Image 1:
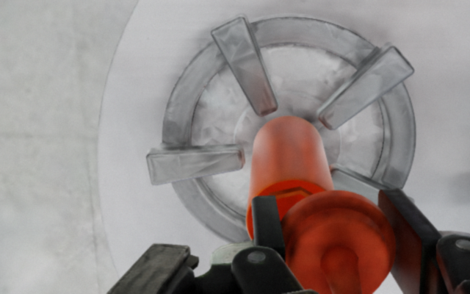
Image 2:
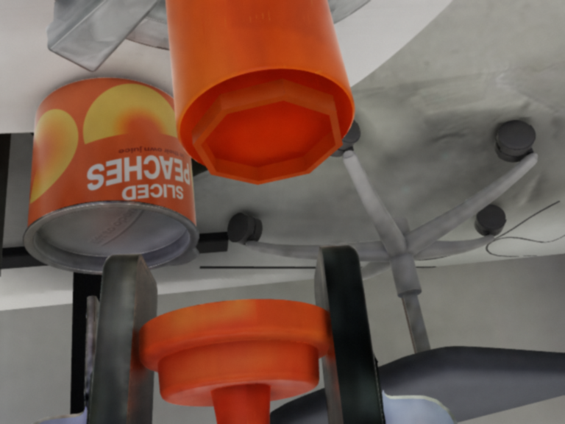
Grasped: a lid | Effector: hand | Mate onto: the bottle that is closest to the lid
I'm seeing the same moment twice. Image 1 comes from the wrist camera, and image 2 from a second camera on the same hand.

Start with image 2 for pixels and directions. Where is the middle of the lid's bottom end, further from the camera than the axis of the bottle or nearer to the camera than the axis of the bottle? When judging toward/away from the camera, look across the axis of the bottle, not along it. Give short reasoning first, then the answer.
Image 2: leading end at (237, 326), bottle at (269, 145)
Image 1: leading end at (332, 243), bottle at (293, 227)
Let g be the gap along the axis, d the offset away from image 2's camera, and s the offset to the right in image 2
s ≈ -10.5 mm
In image 2 it looks 32.0 mm out along the axis: 0.83 g + 0.56 d + 0.03 s = 32.0
In image 1 it looks 5.9 mm out along the axis: 0.47 g - 0.88 d - 0.05 s = 5.9
Solving: g = 31.6 mm, d = 10.8 mm
So: Further
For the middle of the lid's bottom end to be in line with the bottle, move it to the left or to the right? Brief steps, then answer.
Leading end at (237, 326), bottle at (269, 145)
Gap along the axis ≈ 31.7 mm
Pushed straight on, it lands at (221, 179)
Its miss has a component of 51.9 px to the left
Scale that way ≈ 4.95 px/mm
Offset = 51.9 / 4.95 = 10.5 mm
So: Right
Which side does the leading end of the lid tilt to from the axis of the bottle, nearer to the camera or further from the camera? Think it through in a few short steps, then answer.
Leading end at (237, 326)
10 mm back along its center line: (239, 381)
If it were straight, that would be at (242, 380)
The difference has a component of 0.6 px further from the camera
At about 1.23 px/mm, that's 0.6 / 1.23 = 0.5 mm
Its rear end leans asin(0.5 / 10) = 3° that way, so its leading end points nearer to the camera
So: Nearer
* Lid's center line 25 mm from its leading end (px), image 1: (350, 288)
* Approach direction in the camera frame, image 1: [0.05, -0.33, 0.94]
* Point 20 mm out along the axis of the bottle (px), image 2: (284, 237)
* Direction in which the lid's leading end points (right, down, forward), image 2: [-0.08, -0.90, 0.42]
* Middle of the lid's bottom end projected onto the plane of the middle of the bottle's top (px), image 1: (322, 199)
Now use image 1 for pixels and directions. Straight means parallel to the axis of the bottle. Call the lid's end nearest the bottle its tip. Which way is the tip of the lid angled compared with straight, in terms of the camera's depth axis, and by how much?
Away from the camera, 2°
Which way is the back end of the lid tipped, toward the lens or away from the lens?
Toward the lens
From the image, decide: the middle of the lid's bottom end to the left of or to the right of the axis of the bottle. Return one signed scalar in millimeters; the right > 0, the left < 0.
11.7
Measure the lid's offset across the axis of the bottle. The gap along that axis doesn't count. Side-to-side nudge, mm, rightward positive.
-11.7 mm
